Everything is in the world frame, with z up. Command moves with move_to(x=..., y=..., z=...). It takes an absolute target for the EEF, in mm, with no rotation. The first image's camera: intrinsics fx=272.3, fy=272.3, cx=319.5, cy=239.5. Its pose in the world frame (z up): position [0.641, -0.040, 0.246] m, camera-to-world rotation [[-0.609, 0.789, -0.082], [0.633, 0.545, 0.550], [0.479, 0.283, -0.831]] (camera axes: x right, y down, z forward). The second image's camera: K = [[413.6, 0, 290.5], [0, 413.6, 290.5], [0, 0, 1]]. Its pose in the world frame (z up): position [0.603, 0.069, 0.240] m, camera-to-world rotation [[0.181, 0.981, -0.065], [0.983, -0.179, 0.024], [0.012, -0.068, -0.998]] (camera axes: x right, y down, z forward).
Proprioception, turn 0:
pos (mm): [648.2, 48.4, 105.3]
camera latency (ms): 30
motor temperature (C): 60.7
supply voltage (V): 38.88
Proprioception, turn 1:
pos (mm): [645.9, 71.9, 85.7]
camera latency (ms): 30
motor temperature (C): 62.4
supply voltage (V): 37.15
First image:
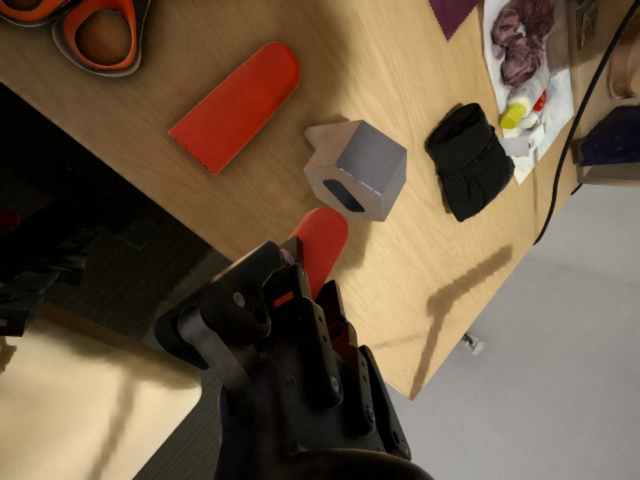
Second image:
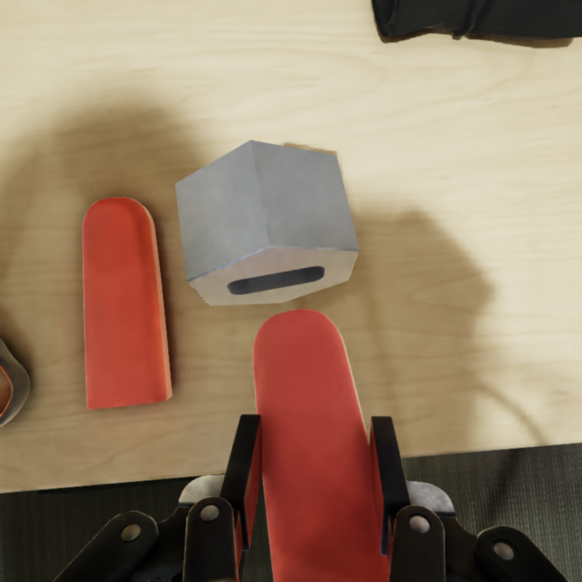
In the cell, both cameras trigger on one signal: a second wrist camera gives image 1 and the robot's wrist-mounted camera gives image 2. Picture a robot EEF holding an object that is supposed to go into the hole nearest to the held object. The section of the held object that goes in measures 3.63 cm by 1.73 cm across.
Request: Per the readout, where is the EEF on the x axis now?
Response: 645.9
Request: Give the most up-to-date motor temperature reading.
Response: 62.4 C
